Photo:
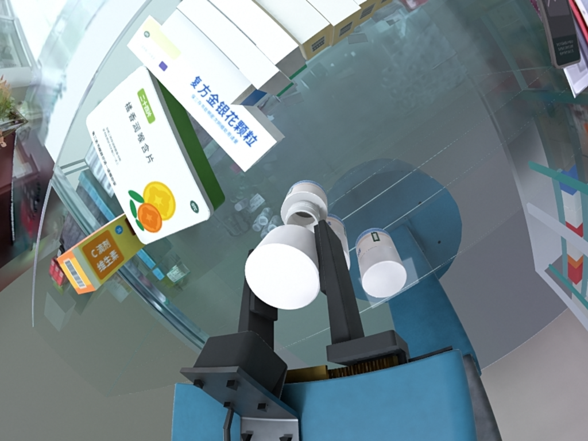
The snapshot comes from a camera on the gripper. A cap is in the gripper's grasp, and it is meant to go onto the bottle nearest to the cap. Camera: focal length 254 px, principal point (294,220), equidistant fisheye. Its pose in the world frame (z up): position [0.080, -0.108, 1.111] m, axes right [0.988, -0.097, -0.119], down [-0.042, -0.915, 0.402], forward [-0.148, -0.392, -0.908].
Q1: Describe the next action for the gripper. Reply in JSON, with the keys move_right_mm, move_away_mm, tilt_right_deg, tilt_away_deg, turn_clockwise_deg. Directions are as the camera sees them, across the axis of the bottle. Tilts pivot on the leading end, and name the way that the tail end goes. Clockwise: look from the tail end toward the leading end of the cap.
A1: {"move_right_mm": 0.7, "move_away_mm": 3.2, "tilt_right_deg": 8, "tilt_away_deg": 2, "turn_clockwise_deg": 0}

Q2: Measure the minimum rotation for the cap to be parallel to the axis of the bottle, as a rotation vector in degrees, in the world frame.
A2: [4, 7, 0]

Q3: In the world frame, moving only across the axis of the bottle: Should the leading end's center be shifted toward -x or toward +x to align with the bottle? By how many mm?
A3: -x, 0.2 mm

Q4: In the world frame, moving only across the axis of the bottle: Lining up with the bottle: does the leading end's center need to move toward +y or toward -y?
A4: -y

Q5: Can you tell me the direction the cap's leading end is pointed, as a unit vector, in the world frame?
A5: [0.12, -0.06, -0.99]
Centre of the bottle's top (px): (301,225)
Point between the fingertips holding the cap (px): (293,246)
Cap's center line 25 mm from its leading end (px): (281,278)
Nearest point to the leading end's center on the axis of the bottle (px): (293,260)
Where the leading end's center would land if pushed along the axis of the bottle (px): (301,221)
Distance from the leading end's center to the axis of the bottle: 3.3 mm
